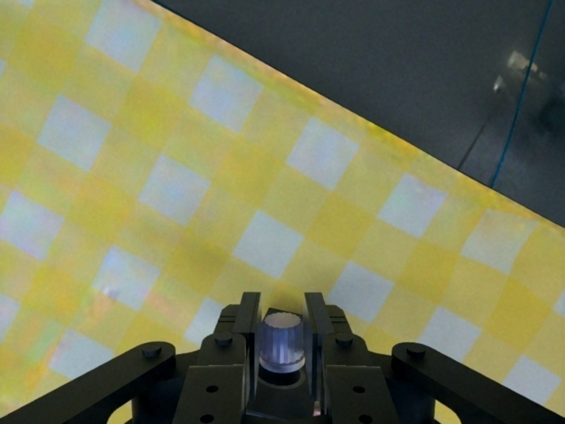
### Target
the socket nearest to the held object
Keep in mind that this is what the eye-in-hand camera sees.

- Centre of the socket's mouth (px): x=277, y=371
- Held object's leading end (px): x=282, y=360
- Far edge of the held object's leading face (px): x=284, y=348
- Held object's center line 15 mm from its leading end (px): x=282, y=323
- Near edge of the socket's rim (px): x=275, y=385
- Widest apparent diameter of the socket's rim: 46 px
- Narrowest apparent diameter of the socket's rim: 26 px
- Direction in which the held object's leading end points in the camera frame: [-0.01, 0.98, 0.18]
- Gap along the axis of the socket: 6.7 mm
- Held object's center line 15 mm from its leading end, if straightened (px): x=288, y=323
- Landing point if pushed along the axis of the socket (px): x=279, y=376

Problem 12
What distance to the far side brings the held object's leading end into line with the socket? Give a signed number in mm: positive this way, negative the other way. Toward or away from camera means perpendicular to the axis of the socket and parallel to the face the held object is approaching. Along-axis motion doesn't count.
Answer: 2.8

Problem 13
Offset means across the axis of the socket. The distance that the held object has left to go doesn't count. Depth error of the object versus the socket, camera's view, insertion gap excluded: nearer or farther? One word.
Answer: nearer

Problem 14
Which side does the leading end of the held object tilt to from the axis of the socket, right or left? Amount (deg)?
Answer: Right, 8.9°

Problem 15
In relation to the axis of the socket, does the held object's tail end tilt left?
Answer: Yes
